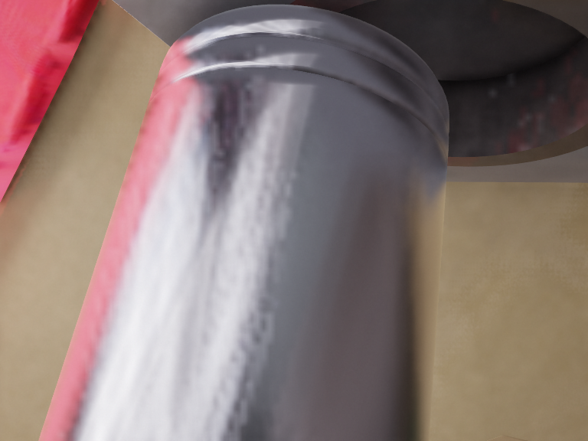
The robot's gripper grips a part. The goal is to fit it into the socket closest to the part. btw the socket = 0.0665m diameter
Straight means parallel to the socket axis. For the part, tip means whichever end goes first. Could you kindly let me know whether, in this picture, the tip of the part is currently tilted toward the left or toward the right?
The tip is tilted toward the left.
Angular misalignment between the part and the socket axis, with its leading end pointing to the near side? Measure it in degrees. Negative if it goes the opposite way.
-8
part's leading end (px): (304, 105)
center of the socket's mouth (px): (435, 97)
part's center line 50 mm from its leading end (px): (261, 326)
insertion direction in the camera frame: [0.20, -0.95, 0.22]
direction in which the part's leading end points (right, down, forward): [0.17, -0.92, 0.35]
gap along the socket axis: 7.4 mm
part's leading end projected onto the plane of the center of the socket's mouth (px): (310, 76)
